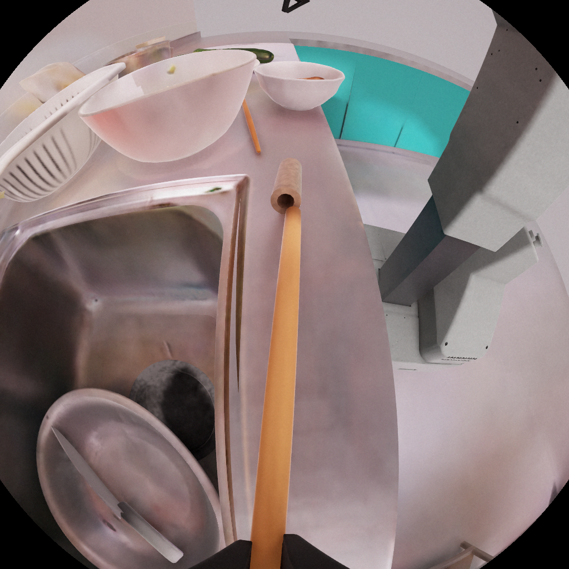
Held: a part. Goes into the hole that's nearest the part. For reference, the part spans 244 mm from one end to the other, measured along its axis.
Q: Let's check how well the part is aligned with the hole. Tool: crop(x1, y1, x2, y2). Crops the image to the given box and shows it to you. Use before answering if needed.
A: crop(240, 170, 340, 270)
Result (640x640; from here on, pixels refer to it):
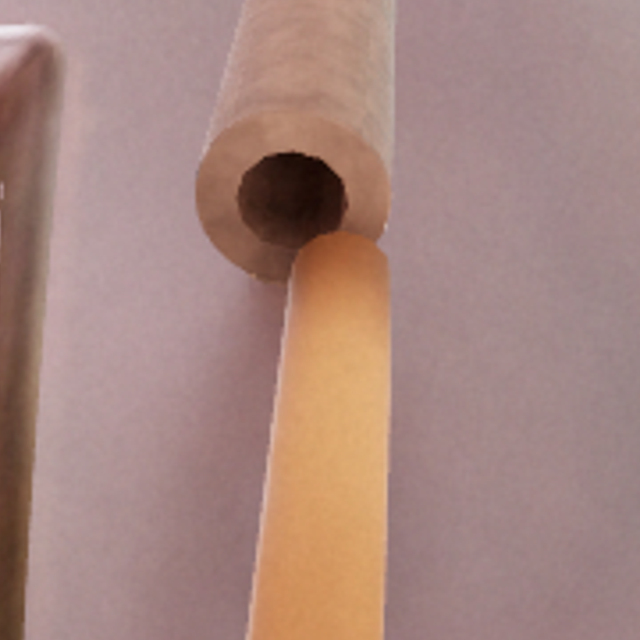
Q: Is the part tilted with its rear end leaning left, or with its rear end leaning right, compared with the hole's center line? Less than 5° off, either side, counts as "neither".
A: neither
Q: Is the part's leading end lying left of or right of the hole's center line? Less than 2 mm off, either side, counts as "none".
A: Right
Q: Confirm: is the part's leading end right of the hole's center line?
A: Yes
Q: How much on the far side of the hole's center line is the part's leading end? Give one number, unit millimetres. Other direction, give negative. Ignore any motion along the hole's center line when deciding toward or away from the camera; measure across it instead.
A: 4.0
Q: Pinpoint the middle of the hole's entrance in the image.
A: (292, 200)
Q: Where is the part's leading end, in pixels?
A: (342, 266)
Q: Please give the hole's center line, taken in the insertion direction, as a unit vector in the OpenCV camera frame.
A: [0.07, -0.73, 0.68]
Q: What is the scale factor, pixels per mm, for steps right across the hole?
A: 14.2
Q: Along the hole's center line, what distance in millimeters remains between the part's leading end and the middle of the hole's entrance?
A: 1.7 mm
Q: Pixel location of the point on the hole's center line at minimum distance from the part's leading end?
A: (290, 211)
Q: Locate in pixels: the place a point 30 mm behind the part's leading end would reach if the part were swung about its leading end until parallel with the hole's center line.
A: (321, 531)
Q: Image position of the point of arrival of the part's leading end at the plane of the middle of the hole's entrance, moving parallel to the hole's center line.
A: (342, 255)
